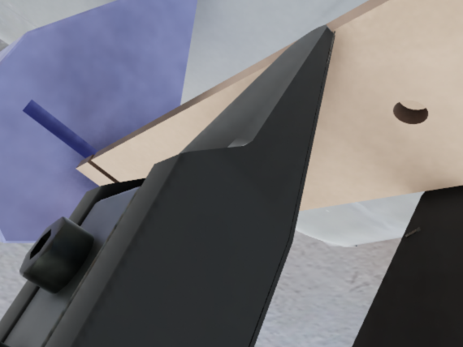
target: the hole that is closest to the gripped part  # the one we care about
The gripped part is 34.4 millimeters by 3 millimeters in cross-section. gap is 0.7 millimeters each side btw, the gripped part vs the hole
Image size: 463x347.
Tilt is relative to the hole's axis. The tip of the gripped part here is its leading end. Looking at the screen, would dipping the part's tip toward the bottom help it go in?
No

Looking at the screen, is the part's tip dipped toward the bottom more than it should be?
Yes

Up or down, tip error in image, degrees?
Down 9°

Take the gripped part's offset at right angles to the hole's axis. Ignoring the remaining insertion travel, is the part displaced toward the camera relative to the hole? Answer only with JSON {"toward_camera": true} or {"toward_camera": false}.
{"toward_camera": false}

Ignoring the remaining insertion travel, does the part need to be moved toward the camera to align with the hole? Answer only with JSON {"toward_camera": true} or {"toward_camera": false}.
{"toward_camera": true}

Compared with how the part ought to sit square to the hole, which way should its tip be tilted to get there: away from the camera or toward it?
Toward it

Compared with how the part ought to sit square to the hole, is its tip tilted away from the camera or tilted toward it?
Away from the camera

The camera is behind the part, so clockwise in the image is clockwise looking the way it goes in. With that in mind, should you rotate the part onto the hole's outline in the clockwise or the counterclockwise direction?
Rotate it in the counterclockwise direction.

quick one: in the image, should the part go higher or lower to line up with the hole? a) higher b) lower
a
